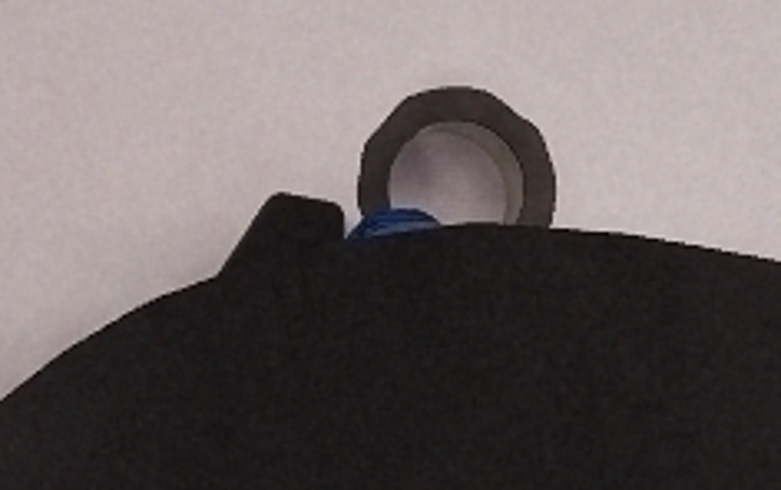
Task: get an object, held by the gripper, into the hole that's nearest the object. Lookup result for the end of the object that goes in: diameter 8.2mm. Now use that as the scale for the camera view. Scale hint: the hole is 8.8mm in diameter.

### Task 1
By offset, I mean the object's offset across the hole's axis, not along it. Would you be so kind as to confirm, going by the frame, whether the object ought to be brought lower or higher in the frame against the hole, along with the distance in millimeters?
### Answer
Higher, 5.4 mm

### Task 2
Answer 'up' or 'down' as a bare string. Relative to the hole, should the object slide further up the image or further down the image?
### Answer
up

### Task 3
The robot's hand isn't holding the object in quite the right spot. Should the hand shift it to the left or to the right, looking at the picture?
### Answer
It should shift it to the right.
